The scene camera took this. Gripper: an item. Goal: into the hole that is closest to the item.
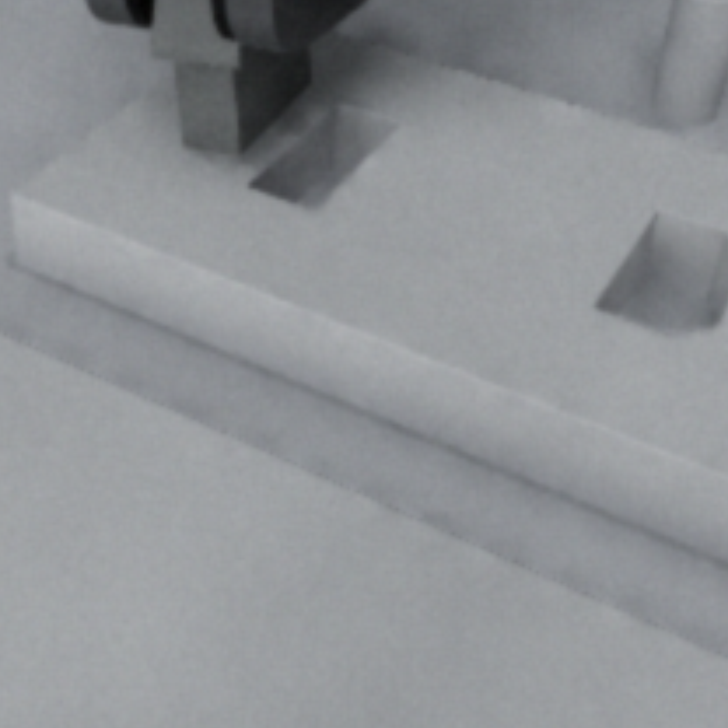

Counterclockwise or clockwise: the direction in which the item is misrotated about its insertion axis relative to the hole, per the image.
counterclockwise
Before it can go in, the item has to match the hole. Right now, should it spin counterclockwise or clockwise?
clockwise
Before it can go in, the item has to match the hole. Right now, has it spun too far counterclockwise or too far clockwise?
counterclockwise
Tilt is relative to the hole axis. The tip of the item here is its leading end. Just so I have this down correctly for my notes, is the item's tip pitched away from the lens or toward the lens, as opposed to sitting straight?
Toward
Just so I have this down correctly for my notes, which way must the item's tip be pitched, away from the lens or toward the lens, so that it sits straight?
Away
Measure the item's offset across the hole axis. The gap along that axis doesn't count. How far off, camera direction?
4.2 mm too far from the camera.
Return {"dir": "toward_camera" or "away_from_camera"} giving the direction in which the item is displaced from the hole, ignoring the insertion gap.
{"dir": "away_from_camera"}
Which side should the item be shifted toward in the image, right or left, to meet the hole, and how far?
Right, 8.2 mm
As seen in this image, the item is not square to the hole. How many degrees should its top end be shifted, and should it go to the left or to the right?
6.3 degrees, to the right
